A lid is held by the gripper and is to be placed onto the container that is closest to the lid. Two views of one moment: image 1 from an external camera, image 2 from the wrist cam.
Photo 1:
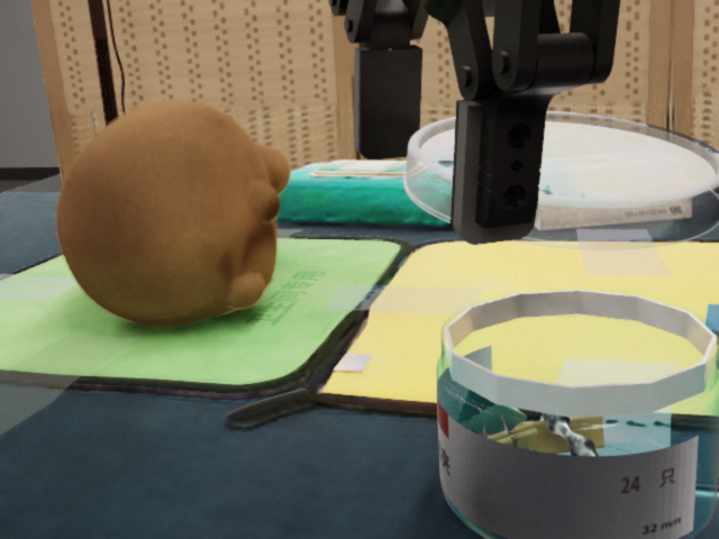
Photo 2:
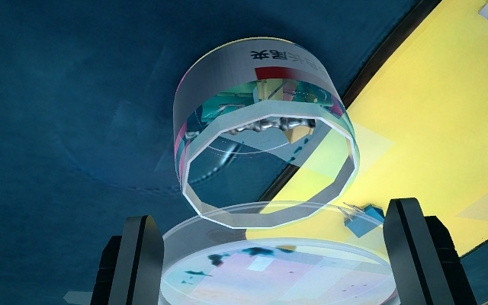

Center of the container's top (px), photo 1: (574, 331)
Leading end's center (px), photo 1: (559, 189)
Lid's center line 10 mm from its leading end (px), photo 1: (562, 159)
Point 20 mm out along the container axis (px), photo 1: (574, 279)
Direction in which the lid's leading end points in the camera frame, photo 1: [-0.02, 0.91, 0.41]
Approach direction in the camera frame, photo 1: [0.06, 0.95, 0.29]
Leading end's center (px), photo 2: (275, 268)
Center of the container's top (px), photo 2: (271, 180)
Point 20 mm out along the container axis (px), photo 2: (279, 210)
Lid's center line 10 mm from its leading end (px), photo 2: (276, 291)
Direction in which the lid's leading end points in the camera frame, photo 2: [0.00, -0.76, 0.65]
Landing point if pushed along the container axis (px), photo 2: (254, 169)
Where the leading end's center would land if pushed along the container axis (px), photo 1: (558, 345)

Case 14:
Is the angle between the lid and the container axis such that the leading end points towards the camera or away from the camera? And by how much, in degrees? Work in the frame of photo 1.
Away, 6°

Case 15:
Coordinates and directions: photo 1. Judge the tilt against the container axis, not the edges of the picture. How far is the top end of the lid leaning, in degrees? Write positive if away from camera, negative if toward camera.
-6°

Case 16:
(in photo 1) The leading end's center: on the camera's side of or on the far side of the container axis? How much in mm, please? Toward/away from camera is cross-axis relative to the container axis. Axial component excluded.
Camera's side, 13.2 mm

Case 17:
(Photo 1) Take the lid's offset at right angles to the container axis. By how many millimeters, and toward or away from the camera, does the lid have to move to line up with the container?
13.2 mm away from the camera.

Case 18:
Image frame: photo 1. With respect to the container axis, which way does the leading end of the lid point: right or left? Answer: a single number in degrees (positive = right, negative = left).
-6

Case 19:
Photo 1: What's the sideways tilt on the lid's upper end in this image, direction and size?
Right, 6°

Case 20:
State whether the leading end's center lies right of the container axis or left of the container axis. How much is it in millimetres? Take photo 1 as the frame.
Left, 5.3 mm

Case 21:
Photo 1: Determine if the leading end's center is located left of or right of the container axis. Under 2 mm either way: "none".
Left

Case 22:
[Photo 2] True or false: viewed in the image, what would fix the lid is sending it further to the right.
True
